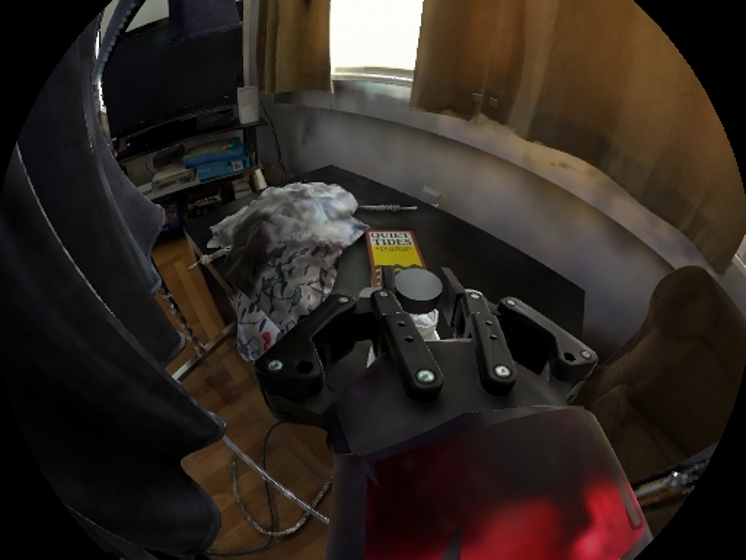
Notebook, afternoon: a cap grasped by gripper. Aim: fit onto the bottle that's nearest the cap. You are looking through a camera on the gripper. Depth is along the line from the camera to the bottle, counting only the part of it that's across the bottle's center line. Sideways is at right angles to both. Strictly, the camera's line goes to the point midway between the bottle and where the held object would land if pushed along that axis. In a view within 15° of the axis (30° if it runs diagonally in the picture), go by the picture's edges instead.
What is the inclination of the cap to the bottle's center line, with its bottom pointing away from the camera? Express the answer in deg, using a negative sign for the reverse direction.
-2.8
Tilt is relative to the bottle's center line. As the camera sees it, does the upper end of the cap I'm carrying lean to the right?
No
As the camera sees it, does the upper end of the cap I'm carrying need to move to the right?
Yes
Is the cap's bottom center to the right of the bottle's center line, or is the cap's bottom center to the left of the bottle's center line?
Left
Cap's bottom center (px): [415, 297]
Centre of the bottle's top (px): [421, 313]
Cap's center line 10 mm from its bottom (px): [417, 285]
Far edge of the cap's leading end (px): [420, 283]
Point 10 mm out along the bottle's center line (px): [424, 303]
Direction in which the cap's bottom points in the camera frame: [-0.03, 0.77, 0.64]
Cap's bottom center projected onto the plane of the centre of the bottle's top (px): [411, 311]
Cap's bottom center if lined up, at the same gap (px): [426, 299]
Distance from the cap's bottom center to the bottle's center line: 7.0 mm
